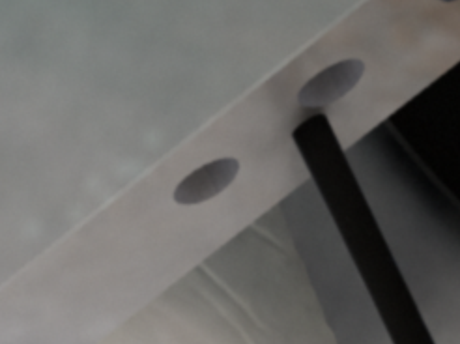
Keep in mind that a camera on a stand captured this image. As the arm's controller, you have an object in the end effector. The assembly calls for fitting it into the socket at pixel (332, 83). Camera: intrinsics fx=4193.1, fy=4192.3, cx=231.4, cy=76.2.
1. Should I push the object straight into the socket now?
No. Shift the object 4.7 mm to the right and 6.8 mm nearer to the camera. Then slide it straight in.
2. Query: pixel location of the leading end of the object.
[309, 126]
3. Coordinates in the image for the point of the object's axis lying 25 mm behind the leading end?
[391, 296]
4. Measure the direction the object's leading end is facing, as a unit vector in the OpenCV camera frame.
[-0.37, -0.79, 0.49]
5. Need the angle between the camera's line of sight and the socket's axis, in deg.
62°
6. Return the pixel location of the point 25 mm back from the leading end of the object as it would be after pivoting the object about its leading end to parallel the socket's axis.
[392, 296]
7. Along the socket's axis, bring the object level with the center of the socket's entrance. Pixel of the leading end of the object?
[308, 124]
